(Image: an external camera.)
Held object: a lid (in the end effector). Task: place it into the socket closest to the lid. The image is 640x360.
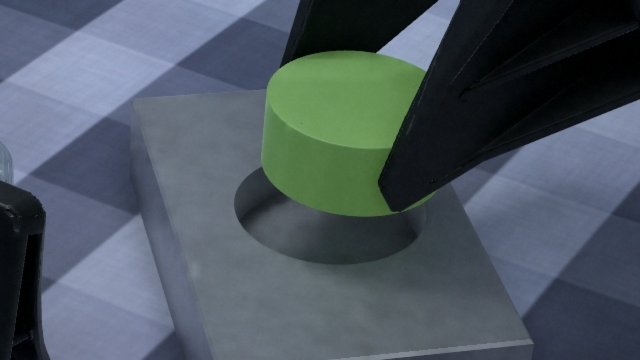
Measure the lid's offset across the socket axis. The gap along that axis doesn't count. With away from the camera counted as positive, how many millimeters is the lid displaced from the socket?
-5.5 mm
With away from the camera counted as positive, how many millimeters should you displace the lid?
5.5 mm
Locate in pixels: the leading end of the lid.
(352, 164)
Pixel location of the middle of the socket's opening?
(330, 207)
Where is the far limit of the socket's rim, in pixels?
(335, 154)
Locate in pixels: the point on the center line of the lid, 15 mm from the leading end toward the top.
(357, 118)
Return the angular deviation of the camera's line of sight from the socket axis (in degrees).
55
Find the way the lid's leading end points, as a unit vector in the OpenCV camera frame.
[-0.09, 0.83, 0.55]
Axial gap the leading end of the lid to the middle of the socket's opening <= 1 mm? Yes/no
no
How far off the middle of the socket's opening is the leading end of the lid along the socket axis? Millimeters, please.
18.4 mm
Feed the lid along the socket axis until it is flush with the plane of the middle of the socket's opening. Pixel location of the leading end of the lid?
(347, 220)
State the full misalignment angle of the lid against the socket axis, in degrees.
1
